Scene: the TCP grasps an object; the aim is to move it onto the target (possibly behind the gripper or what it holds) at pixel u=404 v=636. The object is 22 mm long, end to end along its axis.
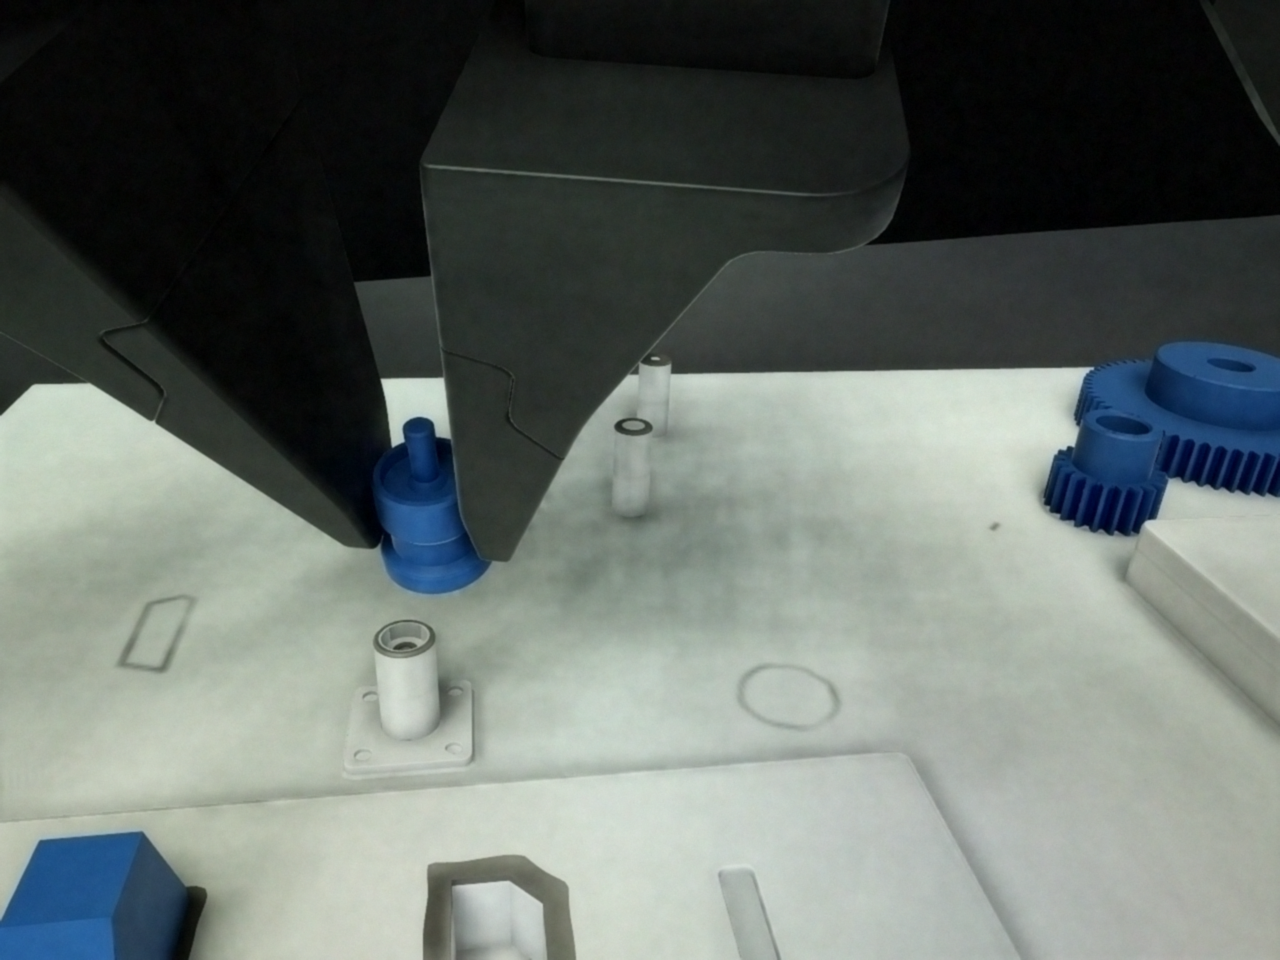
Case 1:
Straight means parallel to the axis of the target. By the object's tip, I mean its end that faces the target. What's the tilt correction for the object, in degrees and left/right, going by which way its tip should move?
4.5° left
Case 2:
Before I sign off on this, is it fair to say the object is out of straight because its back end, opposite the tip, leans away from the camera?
No
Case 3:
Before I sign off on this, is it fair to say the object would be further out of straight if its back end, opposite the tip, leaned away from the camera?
No
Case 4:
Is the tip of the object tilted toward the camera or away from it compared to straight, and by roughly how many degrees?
Away from the camera, 15.4°
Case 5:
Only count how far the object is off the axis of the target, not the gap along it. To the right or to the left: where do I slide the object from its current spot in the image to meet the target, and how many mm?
To the left, 5.4 mm
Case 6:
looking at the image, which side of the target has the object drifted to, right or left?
right
